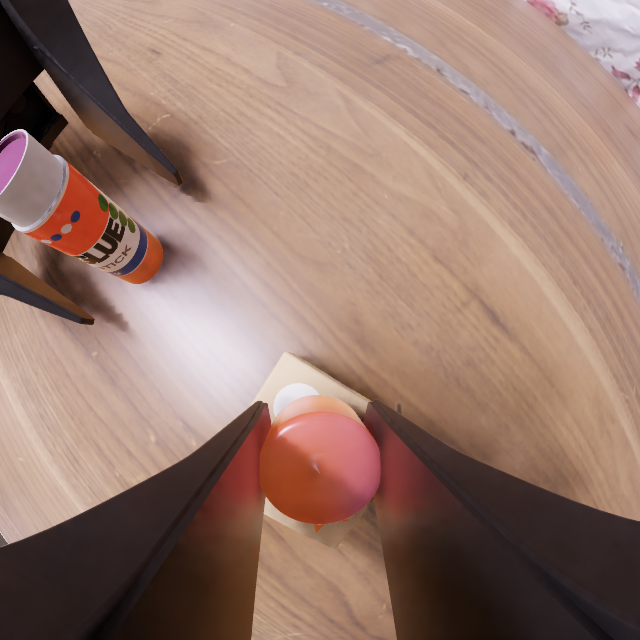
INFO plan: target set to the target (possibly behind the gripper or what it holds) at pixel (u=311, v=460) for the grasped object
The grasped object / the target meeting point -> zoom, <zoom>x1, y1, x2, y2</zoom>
<zoom>70, 270, 440, 640</zoom>
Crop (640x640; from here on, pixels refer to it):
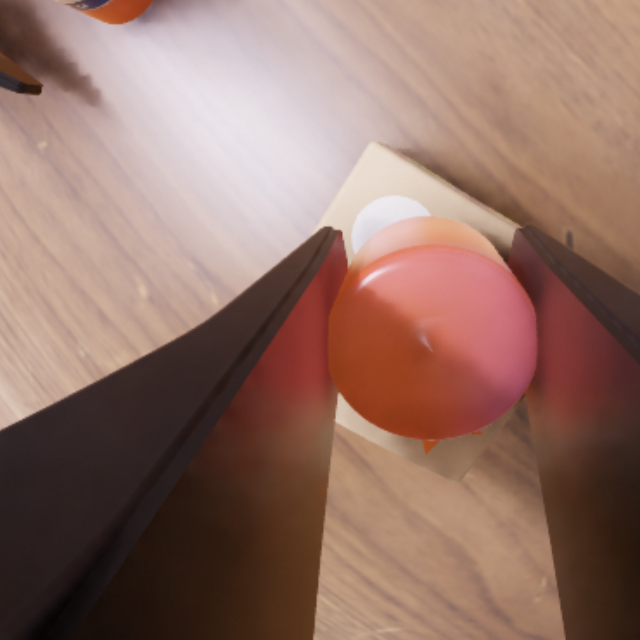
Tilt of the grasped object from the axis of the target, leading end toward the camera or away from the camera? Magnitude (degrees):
Toward, 1 deg
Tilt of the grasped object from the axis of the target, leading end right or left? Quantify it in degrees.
0 deg
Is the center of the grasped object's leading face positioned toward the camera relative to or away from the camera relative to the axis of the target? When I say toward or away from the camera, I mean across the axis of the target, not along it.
Toward
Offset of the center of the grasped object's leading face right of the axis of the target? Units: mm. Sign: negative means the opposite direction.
2
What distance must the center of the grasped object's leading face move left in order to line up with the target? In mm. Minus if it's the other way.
2
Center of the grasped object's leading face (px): (427, 296)
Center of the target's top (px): (417, 330)
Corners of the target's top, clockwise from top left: (371, 137), (605, 280), (459, 487), (231, 361)
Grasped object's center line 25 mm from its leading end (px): (433, 351)
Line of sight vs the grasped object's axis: 16 deg
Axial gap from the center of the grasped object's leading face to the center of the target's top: 5 mm
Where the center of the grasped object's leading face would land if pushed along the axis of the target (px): (426, 289)
